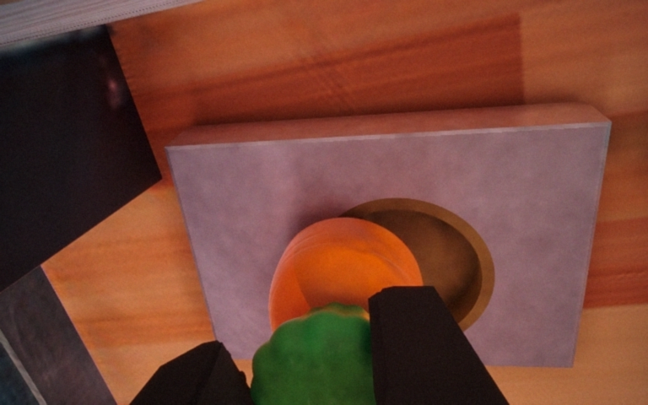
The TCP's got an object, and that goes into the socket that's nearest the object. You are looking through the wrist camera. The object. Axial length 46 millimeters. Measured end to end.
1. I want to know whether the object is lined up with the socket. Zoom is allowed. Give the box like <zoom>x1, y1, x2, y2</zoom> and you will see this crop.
<zoom>180, 25, 560, 405</zoom>
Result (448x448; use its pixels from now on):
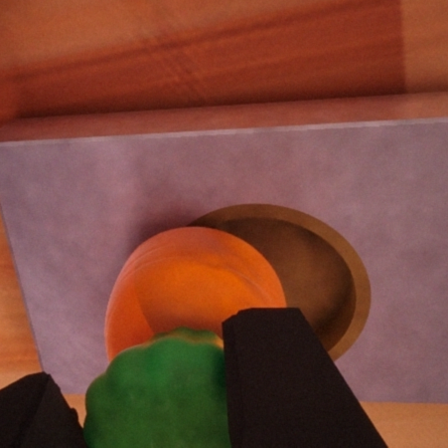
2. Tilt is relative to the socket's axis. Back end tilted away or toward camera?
toward
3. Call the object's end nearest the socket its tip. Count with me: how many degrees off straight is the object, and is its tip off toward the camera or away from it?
9 degrees, away from the camera.
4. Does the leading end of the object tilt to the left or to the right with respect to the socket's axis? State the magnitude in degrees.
1° left
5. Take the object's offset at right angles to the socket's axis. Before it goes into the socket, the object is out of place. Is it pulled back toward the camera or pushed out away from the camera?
Pulled back
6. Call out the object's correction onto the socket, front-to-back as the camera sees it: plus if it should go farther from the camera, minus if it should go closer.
+0.9 mm
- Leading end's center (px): (197, 306)
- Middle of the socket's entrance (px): (258, 300)
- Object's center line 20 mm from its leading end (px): (189, 356)
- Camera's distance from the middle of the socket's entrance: 13.1 cm
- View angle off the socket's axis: 35°
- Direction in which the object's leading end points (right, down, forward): [0.12, -0.31, 0.94]
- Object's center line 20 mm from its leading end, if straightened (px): (187, 369)
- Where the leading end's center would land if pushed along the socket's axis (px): (200, 291)
